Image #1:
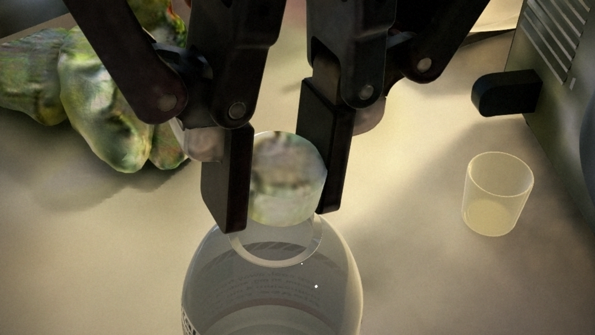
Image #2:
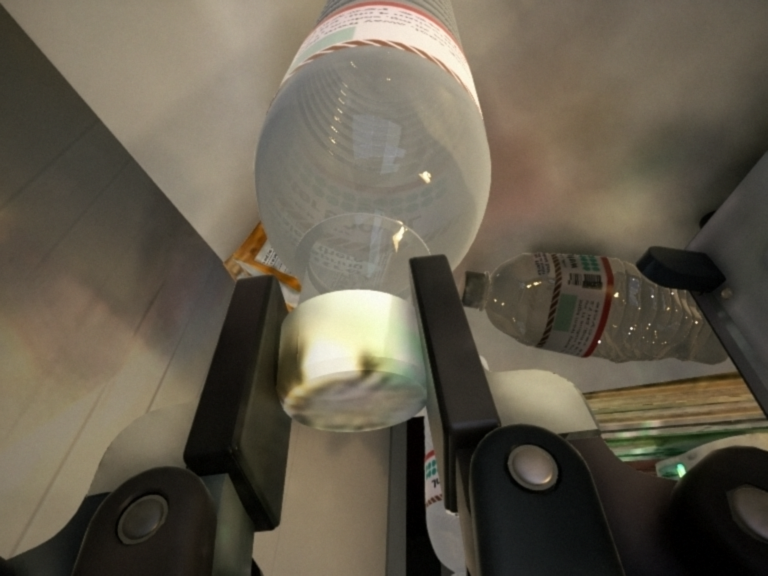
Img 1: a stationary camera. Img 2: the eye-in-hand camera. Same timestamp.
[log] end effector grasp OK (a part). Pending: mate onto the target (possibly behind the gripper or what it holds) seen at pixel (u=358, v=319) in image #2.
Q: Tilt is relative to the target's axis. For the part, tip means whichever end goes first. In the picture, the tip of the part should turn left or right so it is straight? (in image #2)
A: right

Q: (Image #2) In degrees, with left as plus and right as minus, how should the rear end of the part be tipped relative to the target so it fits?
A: +7°

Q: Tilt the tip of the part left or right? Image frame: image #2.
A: Right

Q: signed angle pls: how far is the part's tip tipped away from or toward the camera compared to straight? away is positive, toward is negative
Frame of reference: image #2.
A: -4°
